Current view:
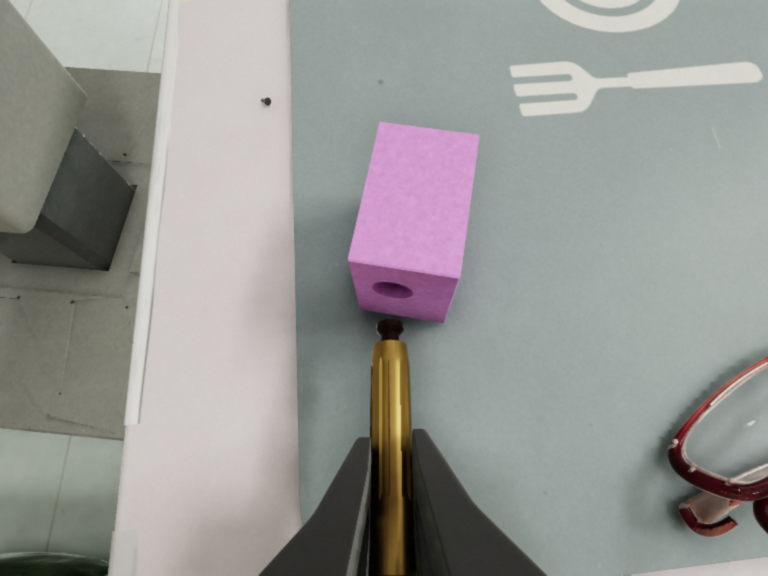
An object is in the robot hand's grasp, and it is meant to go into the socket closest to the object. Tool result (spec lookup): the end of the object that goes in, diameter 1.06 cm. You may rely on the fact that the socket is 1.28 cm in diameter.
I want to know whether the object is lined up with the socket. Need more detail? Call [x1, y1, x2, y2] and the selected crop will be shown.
[260, 270, 510, 520]
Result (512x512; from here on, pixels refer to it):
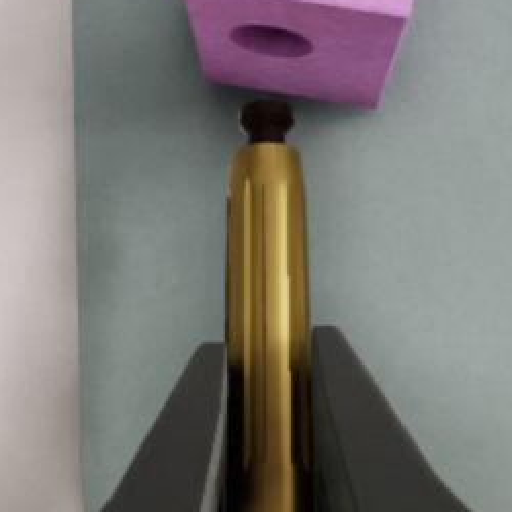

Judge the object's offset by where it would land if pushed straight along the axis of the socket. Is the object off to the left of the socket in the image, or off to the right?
It's off to the right.

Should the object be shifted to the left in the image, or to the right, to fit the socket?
It should be shifted to the left.

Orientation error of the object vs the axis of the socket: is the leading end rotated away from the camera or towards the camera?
away

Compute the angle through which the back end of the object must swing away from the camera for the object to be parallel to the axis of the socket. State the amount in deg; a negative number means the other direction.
11.7

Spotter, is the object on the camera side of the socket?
Yes

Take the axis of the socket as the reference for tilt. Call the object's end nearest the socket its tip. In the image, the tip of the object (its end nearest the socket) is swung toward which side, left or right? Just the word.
left
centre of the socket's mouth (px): (271, 41)
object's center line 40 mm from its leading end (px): (269, 416)
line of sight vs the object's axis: 63.0°
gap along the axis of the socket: 12.2 mm
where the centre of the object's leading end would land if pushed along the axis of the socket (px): (281, 32)
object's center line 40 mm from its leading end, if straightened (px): (209, 415)
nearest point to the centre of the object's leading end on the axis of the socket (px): (256, 119)
